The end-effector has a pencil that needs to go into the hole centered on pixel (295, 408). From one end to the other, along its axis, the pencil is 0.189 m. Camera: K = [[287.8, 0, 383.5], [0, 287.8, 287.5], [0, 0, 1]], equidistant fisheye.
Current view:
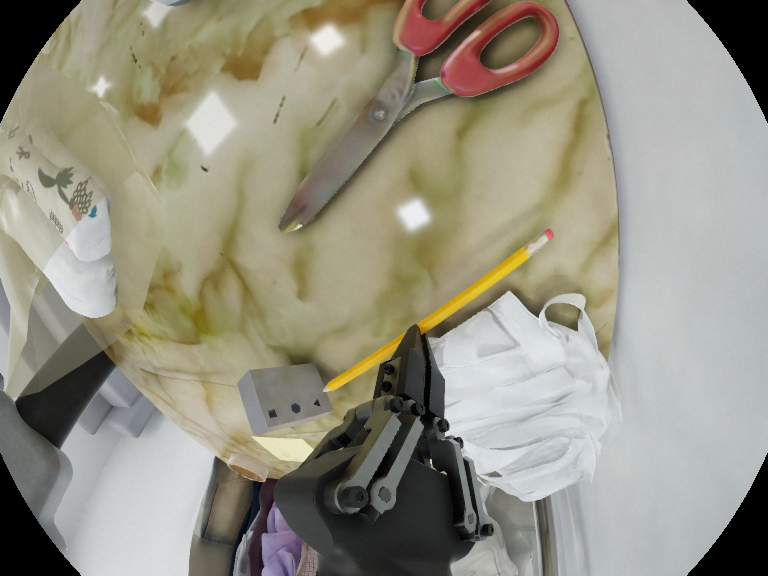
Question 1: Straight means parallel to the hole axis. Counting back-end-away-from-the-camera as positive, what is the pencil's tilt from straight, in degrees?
7.8 degrees
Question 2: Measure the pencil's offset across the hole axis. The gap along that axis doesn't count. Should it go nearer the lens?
Yes
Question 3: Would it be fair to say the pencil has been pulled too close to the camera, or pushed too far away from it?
pushed
